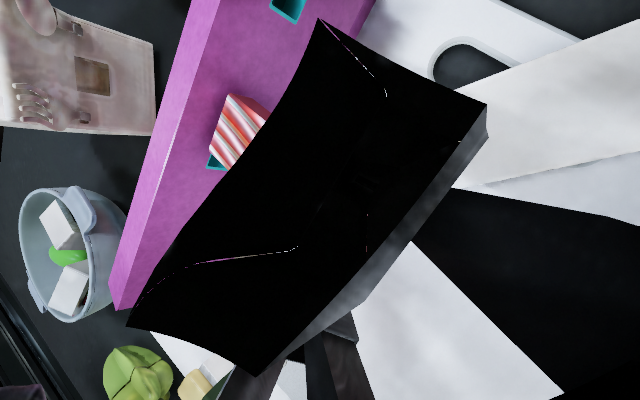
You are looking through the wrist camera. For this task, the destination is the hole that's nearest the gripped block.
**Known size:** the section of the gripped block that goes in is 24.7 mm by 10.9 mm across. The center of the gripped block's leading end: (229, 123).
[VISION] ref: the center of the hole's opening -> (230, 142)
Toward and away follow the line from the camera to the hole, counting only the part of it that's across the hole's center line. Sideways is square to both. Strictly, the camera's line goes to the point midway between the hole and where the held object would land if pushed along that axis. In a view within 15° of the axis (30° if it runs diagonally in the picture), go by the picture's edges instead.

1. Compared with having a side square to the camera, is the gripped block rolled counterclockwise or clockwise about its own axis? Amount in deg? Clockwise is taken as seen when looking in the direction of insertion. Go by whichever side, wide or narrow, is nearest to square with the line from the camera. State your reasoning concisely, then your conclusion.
Across its leading end, its midline runs from (218, 151) to (240, 94)
Square to the camera, that would run from (207, 147) to (250, 100)
So it's rolled about 27° counterclockwise
Answer: Counterclockwise, 27°

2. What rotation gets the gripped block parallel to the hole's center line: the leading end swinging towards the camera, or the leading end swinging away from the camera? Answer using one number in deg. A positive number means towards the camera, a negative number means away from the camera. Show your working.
Leading end at (229, 123)
10 mm back along its center line: (244, 137)
If it were straight, that would be at (240, 136)
The difference has a component of 3.1 px away from the camera
At about 2.19 px/mm, that's 3.1 / 2.19 = 1.4 mm
Its rear end leans asin(1.4 / 10) = 8° that way, so its leading end points towards the camera
Answer: -8

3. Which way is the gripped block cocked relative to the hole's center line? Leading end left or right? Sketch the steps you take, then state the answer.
Leading end at (229, 123)
10 mm back along its center line: (244, 137)
If it were straight, that would be at (240, 136)
The difference has a component of 2.3 px right
At about 2.69 px/mm, that's 2.3 / 2.69 = 0.9 mm
Its rear end leans asin(0.9 / 10) = 5° that way, so its leading end points left
Answer: Left

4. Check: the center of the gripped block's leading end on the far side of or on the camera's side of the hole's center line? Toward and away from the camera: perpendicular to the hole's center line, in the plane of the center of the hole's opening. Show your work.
Leading end at (229, 123), hole at (230, 142)
Gap along the axis ≈ 2.5 mm
Pushed straight in, it lands at (226, 120)
Its miss has a component of 19.2 px towards the camera
Scale that way ≈ 2.11 px/mm
Offset = 19.2 / 2.11 = 9.1 mm
Answer: Camera's side

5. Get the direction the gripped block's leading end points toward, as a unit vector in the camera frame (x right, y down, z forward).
[-0.69, -0.60, 0.40]
